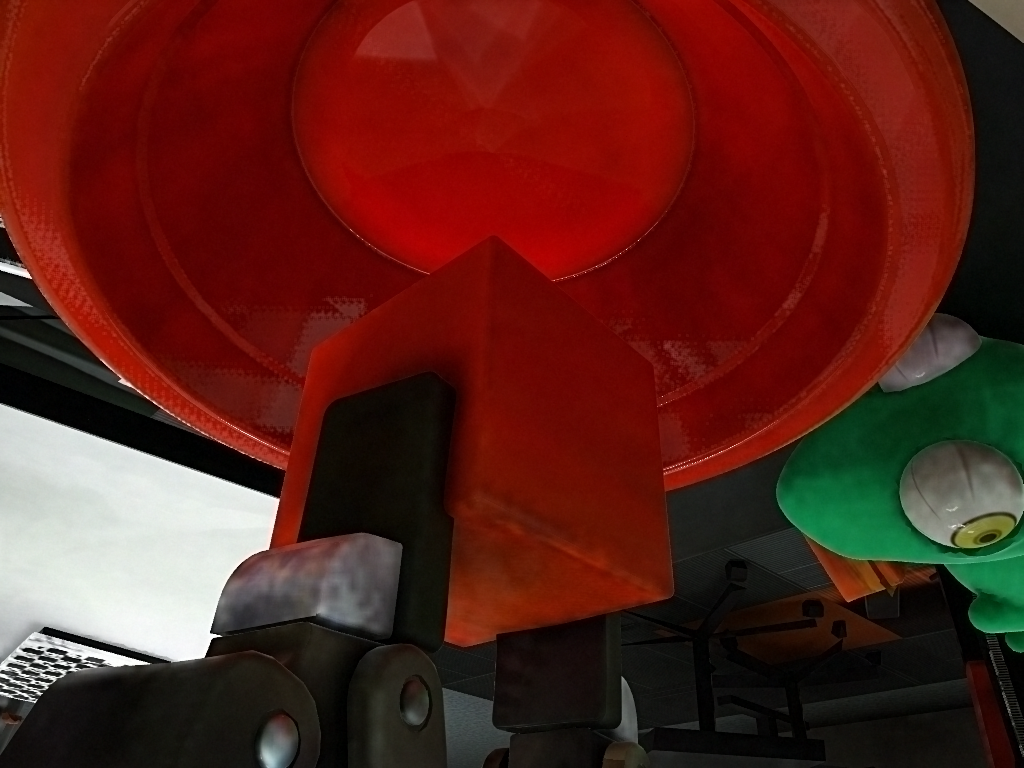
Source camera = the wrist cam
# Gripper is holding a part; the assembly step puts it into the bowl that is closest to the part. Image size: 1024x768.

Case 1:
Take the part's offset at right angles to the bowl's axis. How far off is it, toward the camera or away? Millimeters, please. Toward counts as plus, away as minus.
-1.7 mm
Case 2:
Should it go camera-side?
Yes.
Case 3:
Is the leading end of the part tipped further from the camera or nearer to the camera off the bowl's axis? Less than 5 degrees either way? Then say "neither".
neither
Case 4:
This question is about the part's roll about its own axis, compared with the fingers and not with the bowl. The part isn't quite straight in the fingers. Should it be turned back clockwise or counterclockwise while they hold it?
It should be turned back clockwise, 11 degrees.
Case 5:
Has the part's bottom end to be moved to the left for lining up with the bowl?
Yes
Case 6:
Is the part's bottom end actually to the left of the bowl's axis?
No
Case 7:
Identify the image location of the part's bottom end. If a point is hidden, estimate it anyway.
[483, 354]
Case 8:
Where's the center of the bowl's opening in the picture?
[480, 314]
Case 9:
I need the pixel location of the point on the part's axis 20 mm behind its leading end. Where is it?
[478, 445]
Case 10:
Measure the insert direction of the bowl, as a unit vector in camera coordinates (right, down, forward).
[0.04, -0.82, 0.57]
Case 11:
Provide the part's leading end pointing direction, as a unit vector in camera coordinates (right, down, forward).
[0.03, -0.82, 0.57]
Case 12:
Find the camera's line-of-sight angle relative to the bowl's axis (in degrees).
50
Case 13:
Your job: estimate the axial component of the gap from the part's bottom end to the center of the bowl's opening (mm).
8.4
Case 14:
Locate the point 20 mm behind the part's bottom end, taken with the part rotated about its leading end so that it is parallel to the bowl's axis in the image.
[476, 445]
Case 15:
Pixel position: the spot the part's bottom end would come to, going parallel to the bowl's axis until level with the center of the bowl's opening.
[486, 320]
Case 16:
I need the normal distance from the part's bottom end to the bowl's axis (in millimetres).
2.1
